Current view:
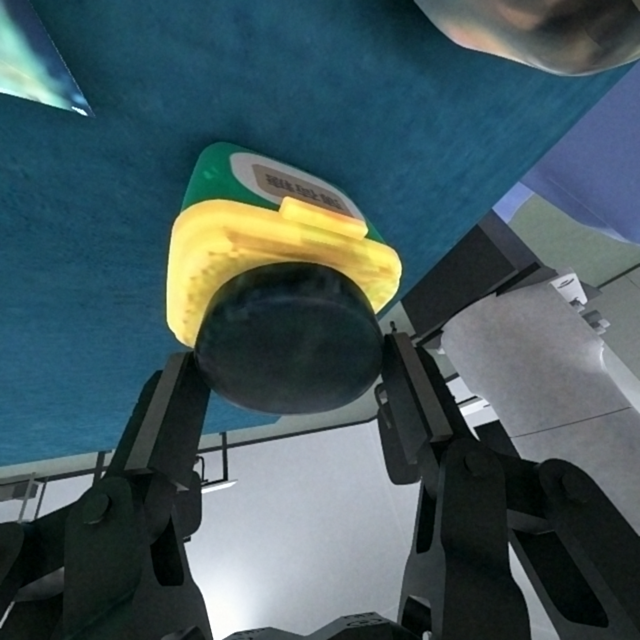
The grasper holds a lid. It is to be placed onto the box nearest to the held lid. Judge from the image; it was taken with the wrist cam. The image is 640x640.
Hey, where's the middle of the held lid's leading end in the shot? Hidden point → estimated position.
[295, 339]
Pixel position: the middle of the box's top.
[291, 315]
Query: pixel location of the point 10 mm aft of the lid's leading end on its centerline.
[295, 360]
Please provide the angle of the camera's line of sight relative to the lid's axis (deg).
47 degrees
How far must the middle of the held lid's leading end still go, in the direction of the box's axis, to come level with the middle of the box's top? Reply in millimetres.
13.2 mm
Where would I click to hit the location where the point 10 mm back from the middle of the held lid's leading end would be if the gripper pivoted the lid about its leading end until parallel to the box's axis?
[300, 363]
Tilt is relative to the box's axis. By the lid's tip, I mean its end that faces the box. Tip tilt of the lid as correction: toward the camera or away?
As correction, the tip should be tilted 16° toward the camera.
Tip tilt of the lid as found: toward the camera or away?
As found, the tip is tilted 16° away from the camera.
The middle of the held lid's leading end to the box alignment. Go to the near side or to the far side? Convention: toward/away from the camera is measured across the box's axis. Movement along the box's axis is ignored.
far side
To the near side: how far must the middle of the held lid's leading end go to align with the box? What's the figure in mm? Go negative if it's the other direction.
-3.3
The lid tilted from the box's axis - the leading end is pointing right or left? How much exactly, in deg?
right, 7 degrees
